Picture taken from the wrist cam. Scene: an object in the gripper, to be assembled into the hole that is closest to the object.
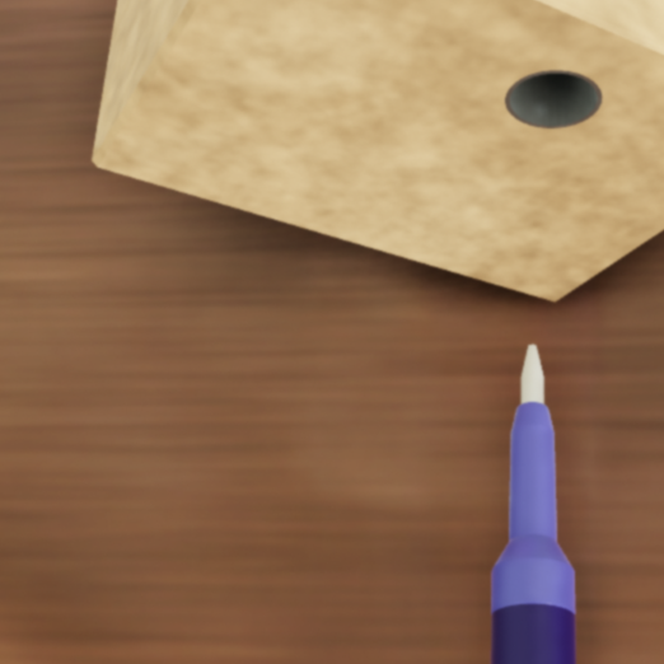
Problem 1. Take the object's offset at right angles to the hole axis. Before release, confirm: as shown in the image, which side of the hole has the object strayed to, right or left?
Left

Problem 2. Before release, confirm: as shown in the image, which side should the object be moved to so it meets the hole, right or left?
Right

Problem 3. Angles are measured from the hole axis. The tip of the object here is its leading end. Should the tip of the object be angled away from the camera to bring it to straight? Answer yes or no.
no

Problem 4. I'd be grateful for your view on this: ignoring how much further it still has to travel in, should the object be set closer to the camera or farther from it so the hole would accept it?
farther

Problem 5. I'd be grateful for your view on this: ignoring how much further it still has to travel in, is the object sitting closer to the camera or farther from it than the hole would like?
closer

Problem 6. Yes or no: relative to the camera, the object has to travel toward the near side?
No
